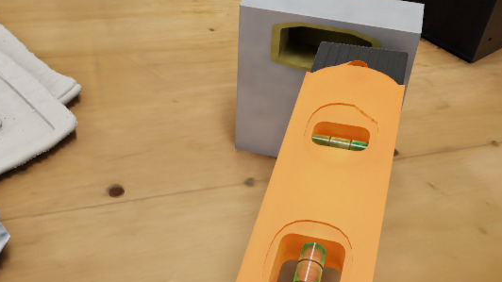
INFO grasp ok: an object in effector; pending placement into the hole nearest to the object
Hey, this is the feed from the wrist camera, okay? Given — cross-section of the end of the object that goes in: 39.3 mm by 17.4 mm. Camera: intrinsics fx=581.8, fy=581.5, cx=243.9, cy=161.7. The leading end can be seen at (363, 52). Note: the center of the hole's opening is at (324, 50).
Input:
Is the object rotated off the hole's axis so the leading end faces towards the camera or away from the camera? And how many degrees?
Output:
Towards, 9°
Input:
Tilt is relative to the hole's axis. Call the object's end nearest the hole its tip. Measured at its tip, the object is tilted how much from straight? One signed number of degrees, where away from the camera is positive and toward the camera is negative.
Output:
-9°
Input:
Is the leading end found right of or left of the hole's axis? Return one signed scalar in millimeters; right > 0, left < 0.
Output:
17.7
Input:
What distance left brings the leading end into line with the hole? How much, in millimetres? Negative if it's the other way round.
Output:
17.7
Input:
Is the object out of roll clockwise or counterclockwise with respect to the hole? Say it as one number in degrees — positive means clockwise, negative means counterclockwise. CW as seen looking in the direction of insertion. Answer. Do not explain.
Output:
-3
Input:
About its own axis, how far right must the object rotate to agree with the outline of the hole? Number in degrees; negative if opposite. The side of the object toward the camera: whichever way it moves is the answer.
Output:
3
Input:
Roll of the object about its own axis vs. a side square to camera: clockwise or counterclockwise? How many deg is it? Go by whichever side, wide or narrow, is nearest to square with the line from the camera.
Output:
Counterclockwise, 6°
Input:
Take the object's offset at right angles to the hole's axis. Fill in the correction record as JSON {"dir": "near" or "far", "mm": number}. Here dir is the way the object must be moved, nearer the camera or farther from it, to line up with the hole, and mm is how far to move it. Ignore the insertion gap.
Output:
{"dir": "far", "mm": 7.5}
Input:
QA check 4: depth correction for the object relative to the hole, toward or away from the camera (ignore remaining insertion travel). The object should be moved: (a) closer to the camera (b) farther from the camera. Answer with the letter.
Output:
b
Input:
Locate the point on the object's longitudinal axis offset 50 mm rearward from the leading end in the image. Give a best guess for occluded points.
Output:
(344, 129)
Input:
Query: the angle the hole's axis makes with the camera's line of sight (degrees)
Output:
30°
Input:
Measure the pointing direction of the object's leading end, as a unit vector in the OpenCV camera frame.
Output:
[0.28, -0.73, 0.62]
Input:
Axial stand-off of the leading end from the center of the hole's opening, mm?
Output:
5.9 mm
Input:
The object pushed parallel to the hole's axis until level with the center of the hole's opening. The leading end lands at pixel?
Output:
(364, 46)
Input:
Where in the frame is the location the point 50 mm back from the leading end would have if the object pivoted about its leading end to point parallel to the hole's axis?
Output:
(348, 114)
